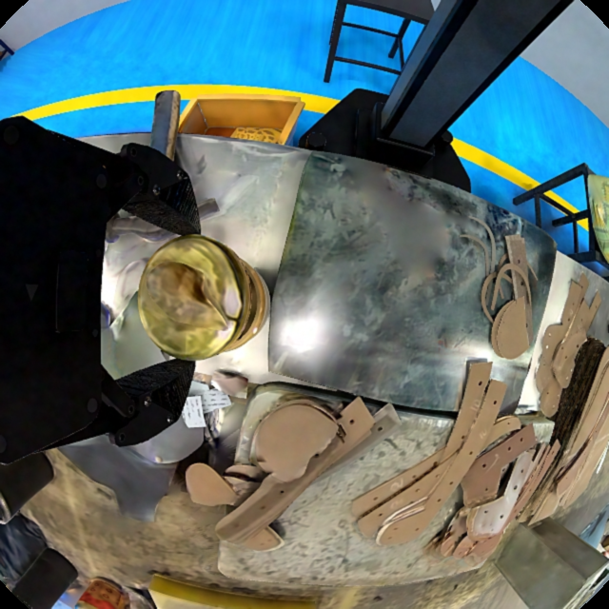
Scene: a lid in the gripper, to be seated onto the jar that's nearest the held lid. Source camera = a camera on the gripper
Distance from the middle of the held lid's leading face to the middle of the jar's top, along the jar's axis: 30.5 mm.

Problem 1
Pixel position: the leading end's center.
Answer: (193, 297)
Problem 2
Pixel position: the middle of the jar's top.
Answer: (210, 302)
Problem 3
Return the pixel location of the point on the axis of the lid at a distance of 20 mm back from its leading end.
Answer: (178, 296)
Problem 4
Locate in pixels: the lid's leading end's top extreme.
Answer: (197, 236)
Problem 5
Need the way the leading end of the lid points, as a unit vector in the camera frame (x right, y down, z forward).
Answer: [0.09, 0.00, 1.00]
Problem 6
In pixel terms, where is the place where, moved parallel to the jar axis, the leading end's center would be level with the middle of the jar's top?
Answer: (205, 298)
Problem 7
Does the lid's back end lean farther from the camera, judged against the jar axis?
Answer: yes
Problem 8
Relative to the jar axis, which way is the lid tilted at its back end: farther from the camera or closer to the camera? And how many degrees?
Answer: 9° farther
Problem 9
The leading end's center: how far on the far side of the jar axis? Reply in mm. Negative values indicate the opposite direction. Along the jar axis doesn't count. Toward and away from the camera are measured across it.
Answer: 4
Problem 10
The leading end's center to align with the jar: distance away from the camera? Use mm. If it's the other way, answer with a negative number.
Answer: -4
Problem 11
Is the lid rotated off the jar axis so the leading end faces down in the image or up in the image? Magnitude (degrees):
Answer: 0°
